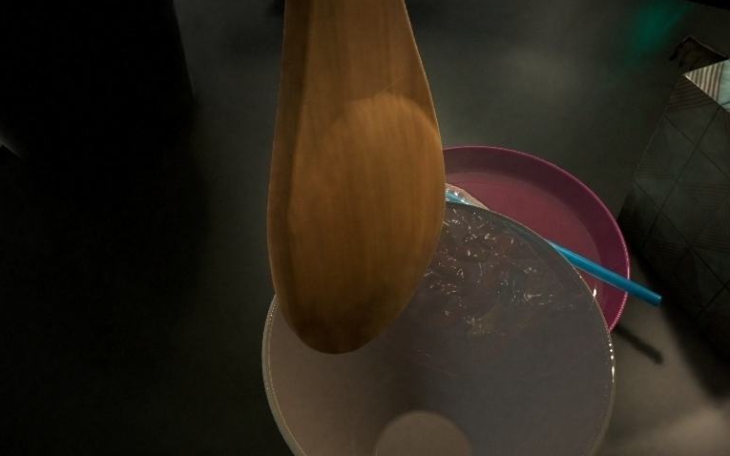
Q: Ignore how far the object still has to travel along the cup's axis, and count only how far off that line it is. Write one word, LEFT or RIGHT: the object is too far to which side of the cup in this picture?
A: LEFT

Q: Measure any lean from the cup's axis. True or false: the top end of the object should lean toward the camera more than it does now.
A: True

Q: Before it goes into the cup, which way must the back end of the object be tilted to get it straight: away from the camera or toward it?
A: The back end must be tilted 12.2° toward the camera.
